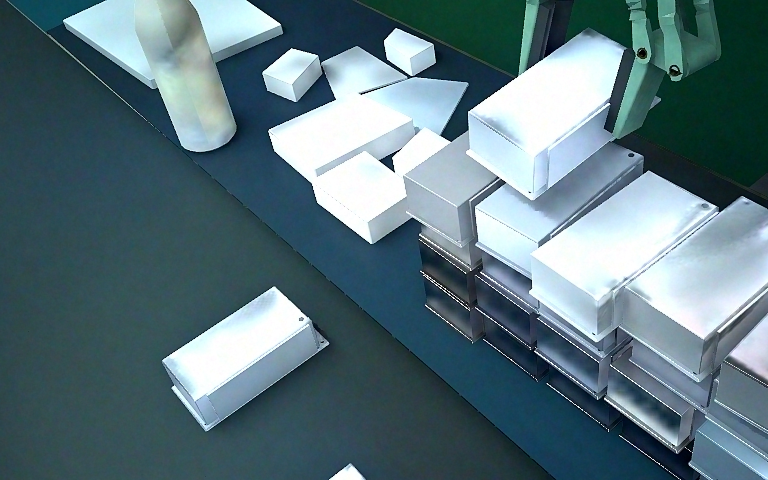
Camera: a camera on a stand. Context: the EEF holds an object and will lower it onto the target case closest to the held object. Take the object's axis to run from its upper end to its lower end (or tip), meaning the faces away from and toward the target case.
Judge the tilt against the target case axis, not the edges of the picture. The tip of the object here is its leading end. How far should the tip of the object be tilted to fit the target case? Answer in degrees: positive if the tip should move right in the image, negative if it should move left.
+3°
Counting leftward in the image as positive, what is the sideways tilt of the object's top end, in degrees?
-3°
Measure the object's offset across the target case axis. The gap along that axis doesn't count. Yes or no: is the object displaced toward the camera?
No
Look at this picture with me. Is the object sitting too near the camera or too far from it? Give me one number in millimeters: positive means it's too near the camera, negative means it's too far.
-7.1 mm
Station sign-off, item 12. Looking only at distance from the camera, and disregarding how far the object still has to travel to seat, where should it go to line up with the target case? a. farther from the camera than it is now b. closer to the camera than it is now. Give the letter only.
b
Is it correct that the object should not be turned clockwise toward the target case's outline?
Yes
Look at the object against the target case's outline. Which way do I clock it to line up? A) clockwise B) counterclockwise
B
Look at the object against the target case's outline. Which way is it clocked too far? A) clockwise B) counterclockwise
A
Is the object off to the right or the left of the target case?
It's off to the right.
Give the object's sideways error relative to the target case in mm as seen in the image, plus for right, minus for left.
+1.7 mm
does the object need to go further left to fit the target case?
yes
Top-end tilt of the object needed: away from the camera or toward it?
The top end needs tilting 8° away from the camera.
